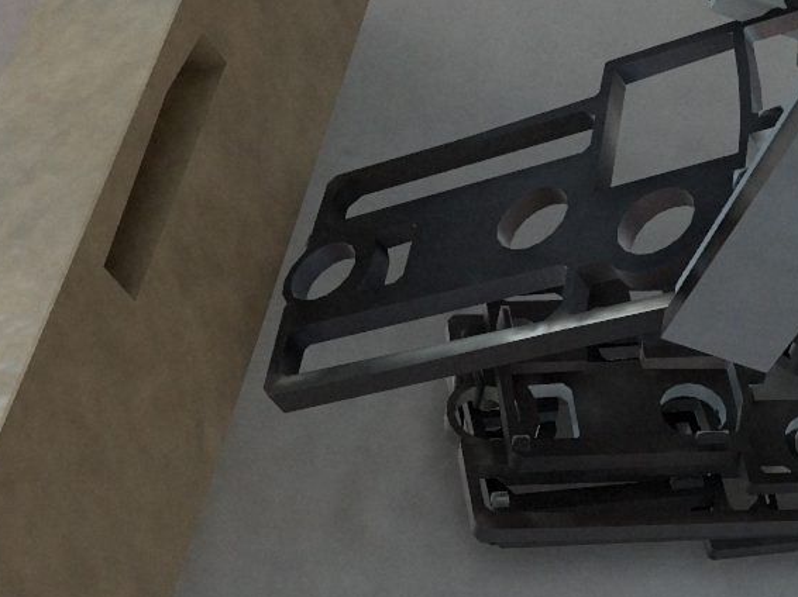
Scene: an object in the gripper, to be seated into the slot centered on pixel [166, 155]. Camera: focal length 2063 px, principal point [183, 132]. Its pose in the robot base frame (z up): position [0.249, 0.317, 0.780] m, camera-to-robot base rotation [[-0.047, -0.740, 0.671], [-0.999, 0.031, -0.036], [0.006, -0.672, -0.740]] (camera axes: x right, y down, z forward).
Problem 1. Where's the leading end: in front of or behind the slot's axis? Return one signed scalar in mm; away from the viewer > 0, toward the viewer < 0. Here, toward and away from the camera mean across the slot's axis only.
16.4

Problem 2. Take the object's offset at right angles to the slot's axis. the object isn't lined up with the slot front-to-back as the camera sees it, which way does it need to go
forward, toward the camera

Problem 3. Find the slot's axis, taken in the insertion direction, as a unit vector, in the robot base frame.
[0.26, 0.78, -0.57]

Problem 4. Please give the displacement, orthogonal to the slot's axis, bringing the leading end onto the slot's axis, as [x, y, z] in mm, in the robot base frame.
[6.3, 13.9, 21.7]

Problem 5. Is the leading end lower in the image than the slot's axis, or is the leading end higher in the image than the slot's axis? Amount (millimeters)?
20.9 mm lower

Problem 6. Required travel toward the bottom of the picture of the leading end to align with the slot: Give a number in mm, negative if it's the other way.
-20.9

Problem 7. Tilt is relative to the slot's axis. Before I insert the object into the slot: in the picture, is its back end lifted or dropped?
Lifted

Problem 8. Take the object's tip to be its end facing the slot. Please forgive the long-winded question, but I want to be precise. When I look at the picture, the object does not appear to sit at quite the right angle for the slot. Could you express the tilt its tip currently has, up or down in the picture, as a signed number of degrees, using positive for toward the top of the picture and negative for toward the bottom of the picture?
-2°

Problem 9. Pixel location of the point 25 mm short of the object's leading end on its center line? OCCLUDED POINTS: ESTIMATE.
[452, 251]

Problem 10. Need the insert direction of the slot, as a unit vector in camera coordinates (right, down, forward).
[-0.79, 0.22, 0.57]

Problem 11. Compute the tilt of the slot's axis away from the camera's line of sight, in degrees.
55

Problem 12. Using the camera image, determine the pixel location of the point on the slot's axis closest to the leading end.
[182, 151]

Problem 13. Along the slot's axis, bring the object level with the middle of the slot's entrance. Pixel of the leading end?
[273, 297]

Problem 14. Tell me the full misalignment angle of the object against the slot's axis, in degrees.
2
